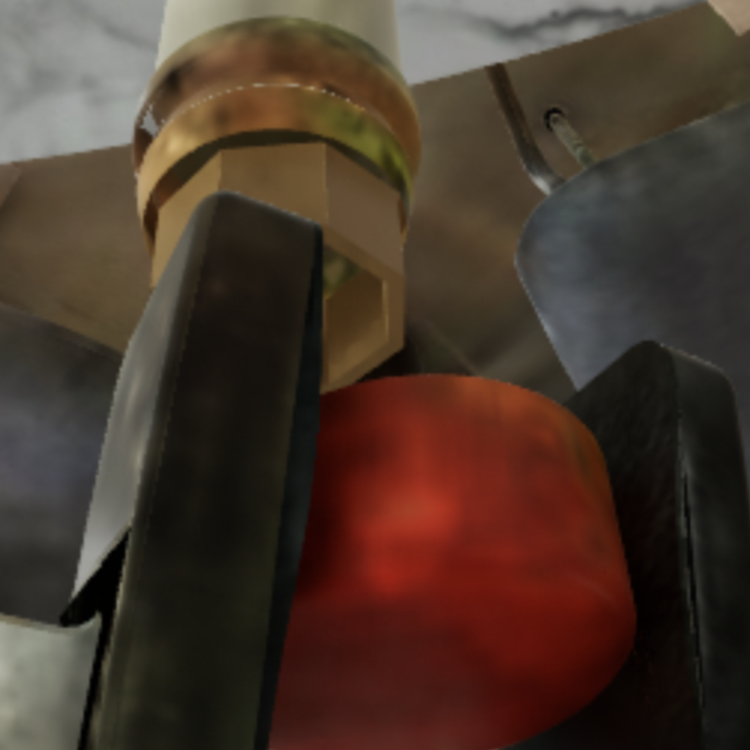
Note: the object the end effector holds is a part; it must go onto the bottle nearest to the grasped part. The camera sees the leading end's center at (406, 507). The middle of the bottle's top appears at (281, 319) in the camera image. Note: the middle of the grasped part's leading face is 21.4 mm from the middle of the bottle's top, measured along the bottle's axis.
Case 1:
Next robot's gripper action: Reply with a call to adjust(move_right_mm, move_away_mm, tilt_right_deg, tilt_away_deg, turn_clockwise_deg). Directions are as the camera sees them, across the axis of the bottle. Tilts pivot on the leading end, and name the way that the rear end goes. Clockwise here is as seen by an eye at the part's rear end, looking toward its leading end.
adjust(-8.3, 5.0, -2, 7, 0)
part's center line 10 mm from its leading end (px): (425, 635)
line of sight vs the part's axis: 50°
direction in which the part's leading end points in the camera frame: [-0.14, -0.70, 0.70]
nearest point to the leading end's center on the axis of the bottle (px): (283, 553)
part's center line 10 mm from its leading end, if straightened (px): (419, 646)
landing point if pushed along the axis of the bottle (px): (386, 270)
